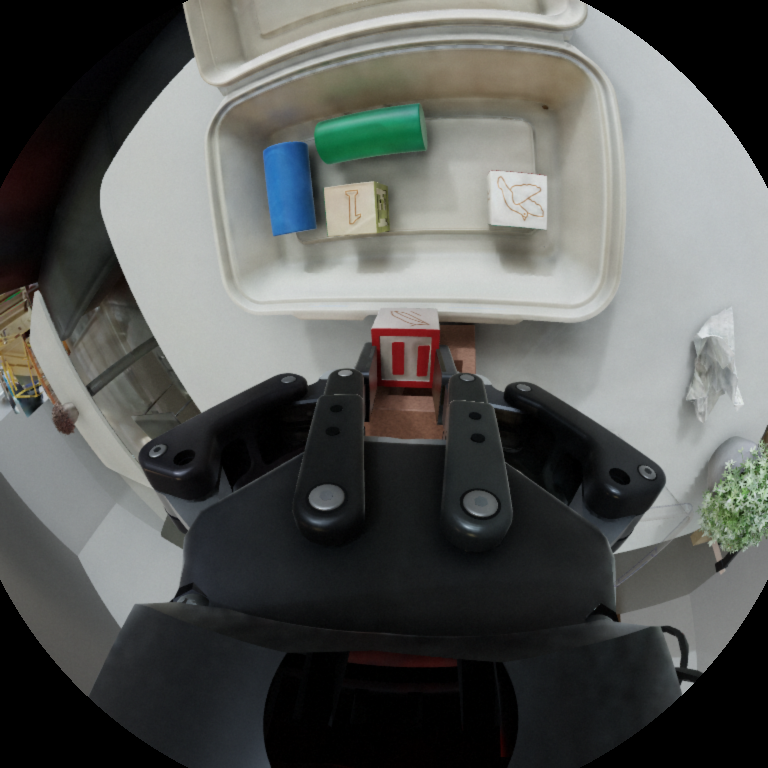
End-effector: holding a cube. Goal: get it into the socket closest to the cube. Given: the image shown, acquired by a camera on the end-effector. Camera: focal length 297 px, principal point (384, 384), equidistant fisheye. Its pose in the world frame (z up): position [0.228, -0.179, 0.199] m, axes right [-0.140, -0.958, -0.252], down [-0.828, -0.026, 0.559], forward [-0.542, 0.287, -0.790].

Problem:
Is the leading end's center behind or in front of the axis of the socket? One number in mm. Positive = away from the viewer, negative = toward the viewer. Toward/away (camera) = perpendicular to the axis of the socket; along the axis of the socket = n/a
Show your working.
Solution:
Leading end at (407, 371), socket at (428, 376)
Gap along the axis ≈ 3.7 mm
Pushed straight in, it lands at (408, 377)
Its miss has a component of 0.5 px away from the viewer
Scale that way ≈ 1.03 px/mm
Offset = 0.5 / 1.03 = 0.5 mm
=> 0.5

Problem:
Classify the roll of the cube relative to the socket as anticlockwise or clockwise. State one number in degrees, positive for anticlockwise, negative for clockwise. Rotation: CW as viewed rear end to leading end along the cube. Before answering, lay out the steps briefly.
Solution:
Across its leading end, its midline runs from (378, 370) to (436, 372)
Matched to the socket, that would run from (379, 369) to (435, 374)
So it's rolled about 8° anticlockwise
=> 8

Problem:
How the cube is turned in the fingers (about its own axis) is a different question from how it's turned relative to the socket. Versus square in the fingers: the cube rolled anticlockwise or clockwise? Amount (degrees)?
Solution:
Clockwise, 3°

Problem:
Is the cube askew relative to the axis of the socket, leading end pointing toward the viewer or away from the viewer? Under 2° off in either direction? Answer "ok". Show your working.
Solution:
If it were straight, the cube would be seen about 59° from end-on
It's seen about 60° from end-on
Its rear end leans 60 - 59 = 1° away from the viewer, so its leading end points toward the viewer
=> ok

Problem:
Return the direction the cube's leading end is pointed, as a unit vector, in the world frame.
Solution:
[-0.99, 0.09, 0.04]

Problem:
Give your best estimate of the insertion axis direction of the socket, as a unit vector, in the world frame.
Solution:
[-1.00, 0.00, 0.00]

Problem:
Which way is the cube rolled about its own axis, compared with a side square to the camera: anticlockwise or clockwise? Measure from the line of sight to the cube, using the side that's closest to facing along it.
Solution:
Clockwise

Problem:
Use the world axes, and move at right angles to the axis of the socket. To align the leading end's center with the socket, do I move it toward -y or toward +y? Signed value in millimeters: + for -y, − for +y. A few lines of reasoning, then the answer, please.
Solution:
Move to the right ≈ 10.7 mm, along [0.00, -0.98, -0.21]
Move away from the viewer ≈ -0.5 mm, along [0.00, 0.21, -0.98]
y: 10.7 × -0.98 + -0.5 × 0.21 = -10.6 mm
=> 10.6
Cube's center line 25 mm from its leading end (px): (407, 326)
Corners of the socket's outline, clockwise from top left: (402, 359), (462, 360), (460, 397), (388, 395)
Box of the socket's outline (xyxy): [388, 359, 462, 397]
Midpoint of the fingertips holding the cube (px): (405, 362)
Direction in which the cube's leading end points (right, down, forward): [0.04, 0.85, 0.53]
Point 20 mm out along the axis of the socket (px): (425, 341)
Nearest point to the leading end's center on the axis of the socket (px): (427, 370)
